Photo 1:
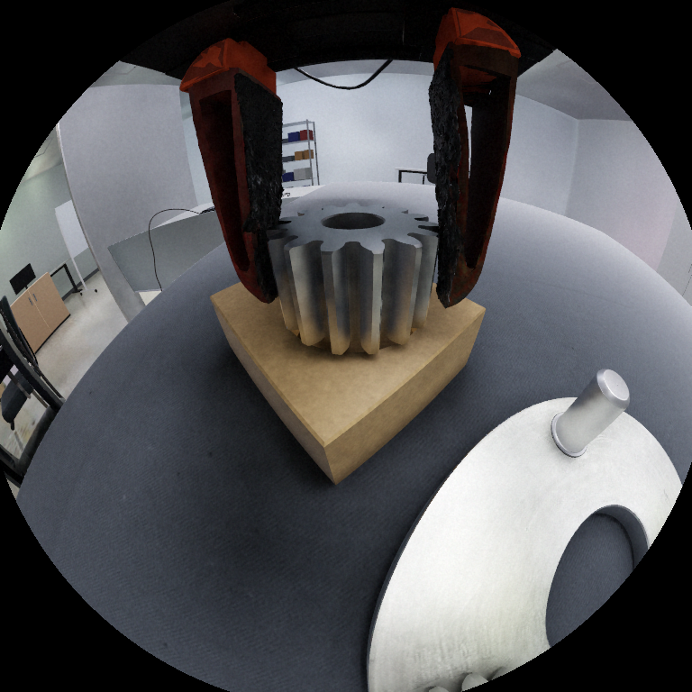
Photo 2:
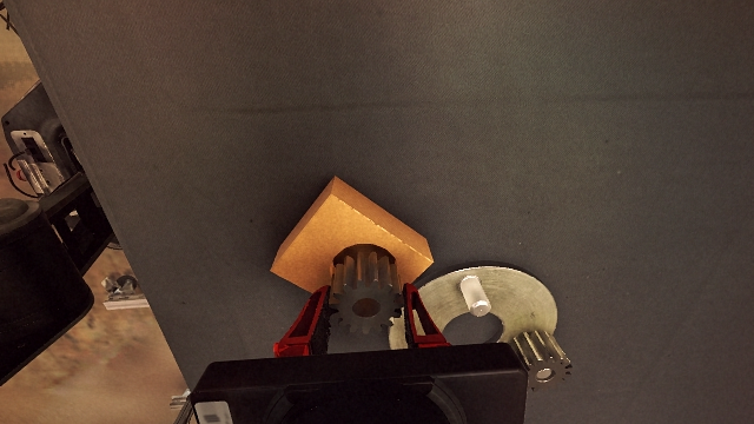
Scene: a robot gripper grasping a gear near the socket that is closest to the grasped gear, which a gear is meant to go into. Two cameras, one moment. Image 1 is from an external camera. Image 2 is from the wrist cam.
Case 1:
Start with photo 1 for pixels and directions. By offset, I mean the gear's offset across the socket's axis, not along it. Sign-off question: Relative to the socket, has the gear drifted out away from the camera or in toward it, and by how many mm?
In toward the camera, 3 mm
